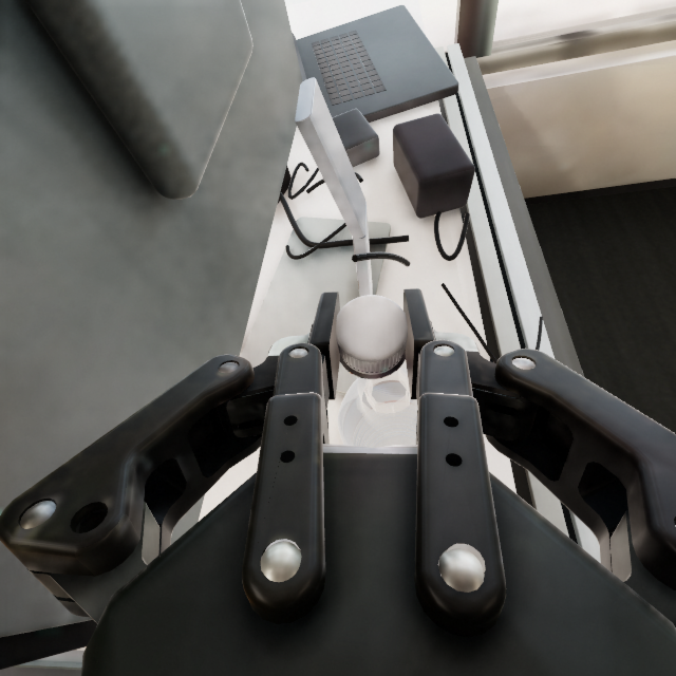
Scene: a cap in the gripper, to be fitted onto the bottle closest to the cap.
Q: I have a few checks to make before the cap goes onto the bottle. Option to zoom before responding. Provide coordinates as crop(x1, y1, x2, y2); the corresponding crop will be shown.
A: crop(300, 300, 450, 450)
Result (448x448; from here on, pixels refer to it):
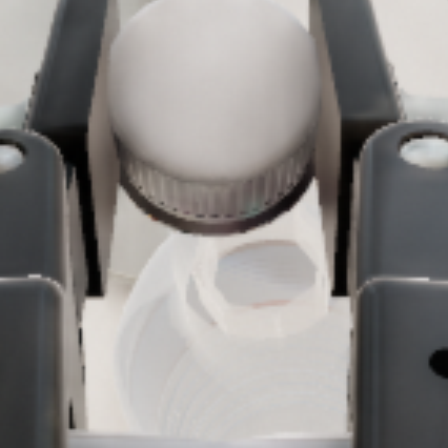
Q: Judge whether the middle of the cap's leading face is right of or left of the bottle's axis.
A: Left
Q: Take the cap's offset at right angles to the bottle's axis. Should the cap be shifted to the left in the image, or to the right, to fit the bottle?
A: It should be shifted to the right.
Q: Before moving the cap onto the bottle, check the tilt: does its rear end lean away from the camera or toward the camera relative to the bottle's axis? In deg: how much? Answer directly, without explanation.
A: Toward, 6°
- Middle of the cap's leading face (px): (214, 135)
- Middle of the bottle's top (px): (261, 254)
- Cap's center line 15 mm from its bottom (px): (212, 82)
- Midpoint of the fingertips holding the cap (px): (212, 36)
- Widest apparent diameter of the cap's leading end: 218 px
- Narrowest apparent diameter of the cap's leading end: 198 px
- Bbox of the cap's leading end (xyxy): [106, 39, 324, 238]
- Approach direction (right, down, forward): [0.17, 0.51, 0.84]
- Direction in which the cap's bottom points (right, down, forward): [0.09, 0.42, 0.90]
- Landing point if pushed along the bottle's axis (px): (237, 252)
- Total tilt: 8°
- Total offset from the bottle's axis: 3.6 mm
